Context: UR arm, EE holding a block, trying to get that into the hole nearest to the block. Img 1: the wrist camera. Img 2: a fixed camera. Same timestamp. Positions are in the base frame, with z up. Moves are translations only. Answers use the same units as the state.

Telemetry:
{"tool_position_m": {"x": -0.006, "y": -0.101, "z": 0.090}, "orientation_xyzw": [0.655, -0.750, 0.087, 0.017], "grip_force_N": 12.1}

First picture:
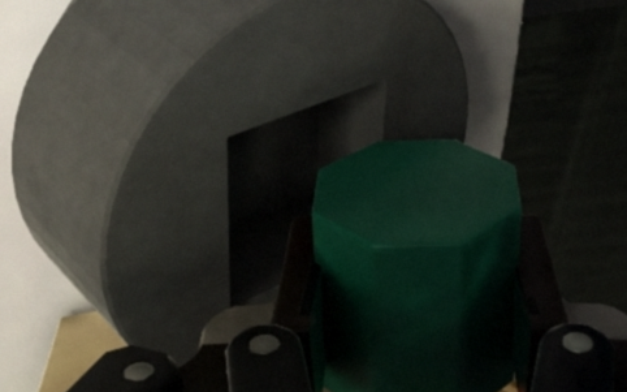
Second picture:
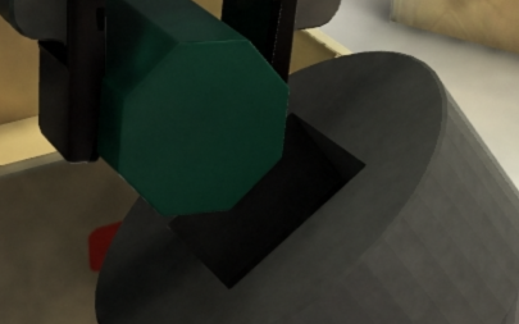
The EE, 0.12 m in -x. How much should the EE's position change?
{"x": -0.120, "y": 0.000, "z": 0.000}
